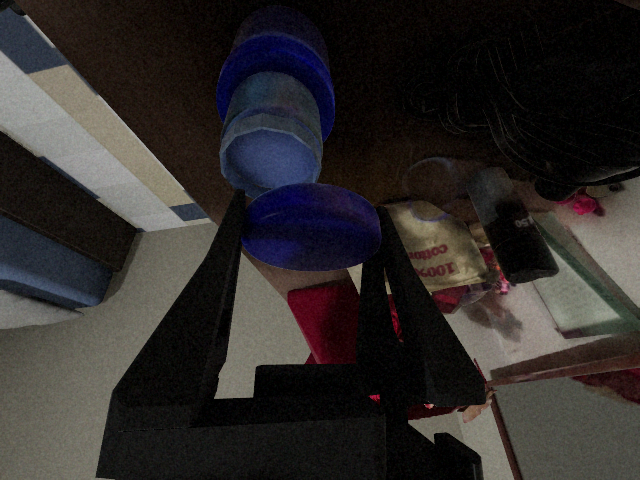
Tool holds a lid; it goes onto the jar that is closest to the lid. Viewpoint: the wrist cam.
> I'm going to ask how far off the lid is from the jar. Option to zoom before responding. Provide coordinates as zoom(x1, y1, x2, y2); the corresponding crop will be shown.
zoom(120, 20, 470, 370)
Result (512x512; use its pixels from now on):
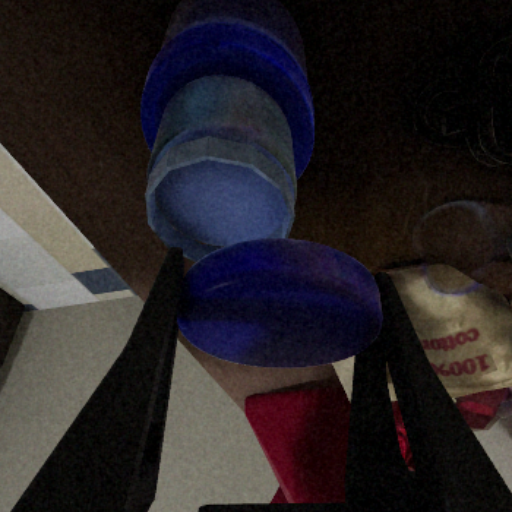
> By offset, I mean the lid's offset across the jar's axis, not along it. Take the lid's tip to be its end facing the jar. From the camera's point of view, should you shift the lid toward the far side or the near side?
The far side
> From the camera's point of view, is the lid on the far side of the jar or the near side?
The near side
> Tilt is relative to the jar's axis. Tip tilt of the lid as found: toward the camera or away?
As found, the tip is tilted 3.6° toward the camera.
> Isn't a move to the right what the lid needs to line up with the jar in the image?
No
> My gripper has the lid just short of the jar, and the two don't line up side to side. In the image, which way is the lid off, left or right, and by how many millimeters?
Right, 19.9 mm
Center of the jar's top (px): x=221, y=221
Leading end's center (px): x=279, y=296
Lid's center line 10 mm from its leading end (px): x=279, y=325
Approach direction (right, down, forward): [-0.04, -0.85, 0.52]
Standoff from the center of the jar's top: 38.1 mm
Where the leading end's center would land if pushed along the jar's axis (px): x=277, y=210
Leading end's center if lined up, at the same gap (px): x=214, y=306
